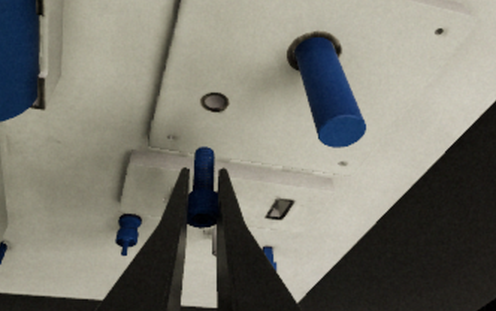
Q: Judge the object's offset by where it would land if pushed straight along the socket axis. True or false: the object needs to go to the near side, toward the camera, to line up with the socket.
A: True
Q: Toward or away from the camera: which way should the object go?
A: Toward the camera
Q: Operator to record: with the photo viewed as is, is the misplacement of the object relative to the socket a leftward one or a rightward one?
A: Leftward
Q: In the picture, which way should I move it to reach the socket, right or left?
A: right
